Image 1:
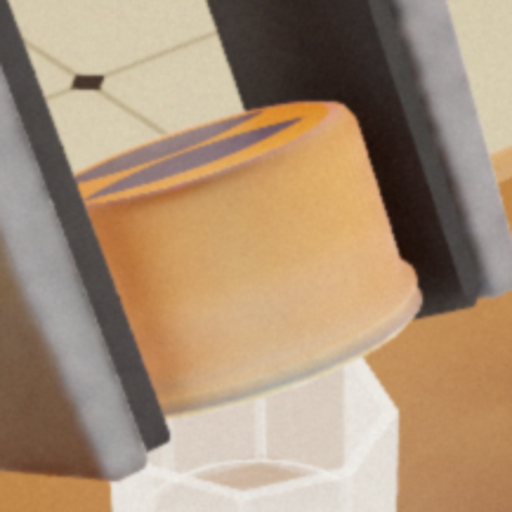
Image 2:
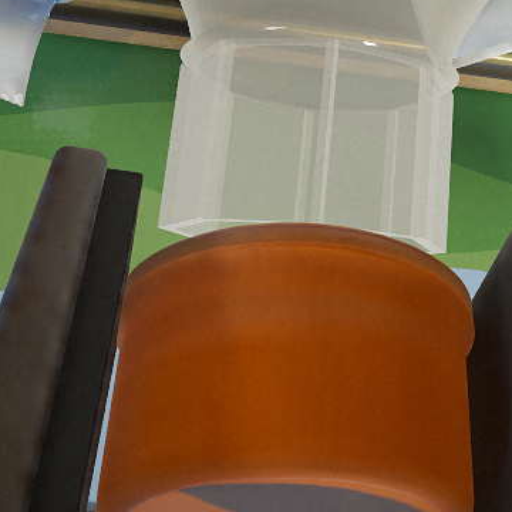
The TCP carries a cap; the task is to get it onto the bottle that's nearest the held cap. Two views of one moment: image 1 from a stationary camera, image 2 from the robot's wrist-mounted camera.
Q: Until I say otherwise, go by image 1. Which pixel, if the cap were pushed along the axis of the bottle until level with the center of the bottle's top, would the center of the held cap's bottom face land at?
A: [254, 410]

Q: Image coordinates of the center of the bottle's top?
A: [250, 407]

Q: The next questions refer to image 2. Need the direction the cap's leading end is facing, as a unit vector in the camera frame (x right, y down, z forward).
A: [-0.02, -0.74, 0.67]

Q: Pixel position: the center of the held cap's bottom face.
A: [297, 311]

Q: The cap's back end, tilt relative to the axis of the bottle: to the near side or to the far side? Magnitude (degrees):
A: Near side, 24 degrees

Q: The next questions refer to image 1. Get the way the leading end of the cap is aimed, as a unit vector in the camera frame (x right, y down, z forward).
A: [0.29, 0.89, 0.36]

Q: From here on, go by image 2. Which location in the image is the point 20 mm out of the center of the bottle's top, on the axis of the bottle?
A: [283, 460]

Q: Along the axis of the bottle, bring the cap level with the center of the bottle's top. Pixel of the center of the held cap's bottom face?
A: [303, 242]

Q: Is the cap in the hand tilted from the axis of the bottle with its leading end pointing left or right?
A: Left

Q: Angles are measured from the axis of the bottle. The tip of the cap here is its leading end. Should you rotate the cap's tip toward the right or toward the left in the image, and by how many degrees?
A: Toward the right, 3°

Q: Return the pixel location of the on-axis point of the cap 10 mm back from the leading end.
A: [292, 414]

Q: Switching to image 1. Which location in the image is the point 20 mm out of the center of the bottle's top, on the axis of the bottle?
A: [243, 230]

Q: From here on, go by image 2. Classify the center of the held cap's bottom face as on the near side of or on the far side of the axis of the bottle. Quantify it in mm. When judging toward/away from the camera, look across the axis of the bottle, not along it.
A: Far side, 0.5 mm

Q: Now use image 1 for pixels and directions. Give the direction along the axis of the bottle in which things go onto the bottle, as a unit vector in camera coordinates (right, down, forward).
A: [0.03, 0.75, 0.66]

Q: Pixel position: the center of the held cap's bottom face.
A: [251, 353]

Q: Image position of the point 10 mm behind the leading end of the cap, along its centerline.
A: [220, 254]

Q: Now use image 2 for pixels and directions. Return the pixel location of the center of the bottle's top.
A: [304, 241]
